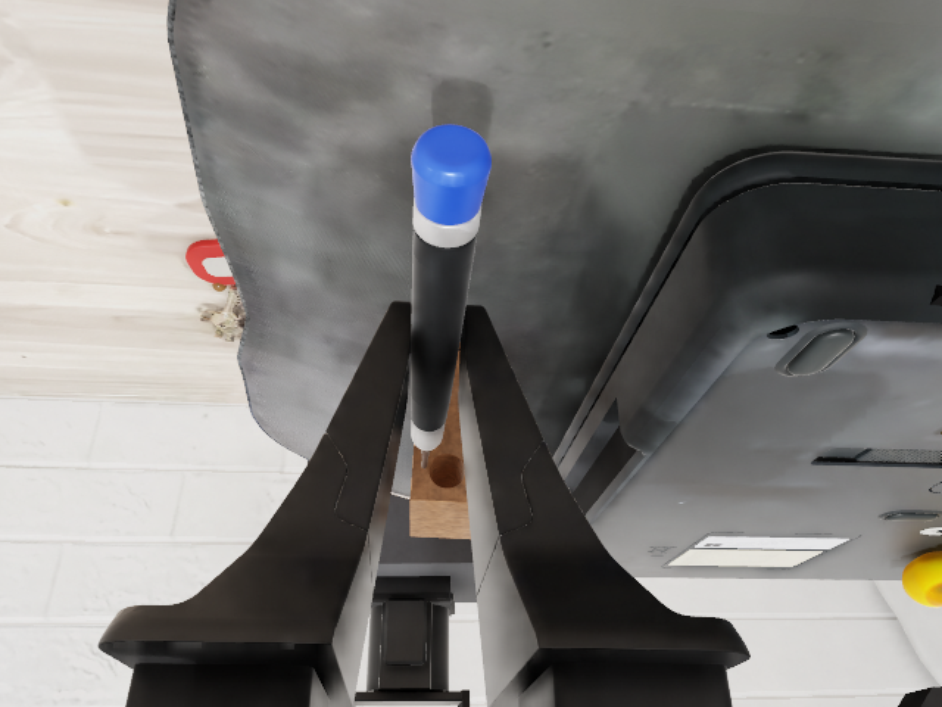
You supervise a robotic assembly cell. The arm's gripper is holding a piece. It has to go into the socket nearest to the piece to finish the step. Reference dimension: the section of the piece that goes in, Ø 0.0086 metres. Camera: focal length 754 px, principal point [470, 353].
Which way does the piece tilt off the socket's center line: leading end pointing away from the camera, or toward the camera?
Toward

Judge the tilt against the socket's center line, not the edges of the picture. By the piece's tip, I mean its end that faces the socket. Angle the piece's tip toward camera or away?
away

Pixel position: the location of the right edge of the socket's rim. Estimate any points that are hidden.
[465, 472]

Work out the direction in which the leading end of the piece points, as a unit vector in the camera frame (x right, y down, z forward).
[-0.09, 0.54, 0.83]

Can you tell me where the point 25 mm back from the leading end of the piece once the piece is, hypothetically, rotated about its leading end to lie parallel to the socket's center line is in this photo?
[425, 433]

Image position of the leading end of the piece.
[424, 469]

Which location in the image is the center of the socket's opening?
[447, 470]

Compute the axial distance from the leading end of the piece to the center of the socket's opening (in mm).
1.1 mm

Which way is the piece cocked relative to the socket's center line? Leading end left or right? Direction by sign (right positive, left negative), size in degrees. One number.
-0.8

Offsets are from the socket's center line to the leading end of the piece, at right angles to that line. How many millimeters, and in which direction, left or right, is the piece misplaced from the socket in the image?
6.2 mm, left

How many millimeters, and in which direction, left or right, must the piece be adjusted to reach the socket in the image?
6.2 mm, right

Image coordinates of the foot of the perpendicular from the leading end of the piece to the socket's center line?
[447, 469]
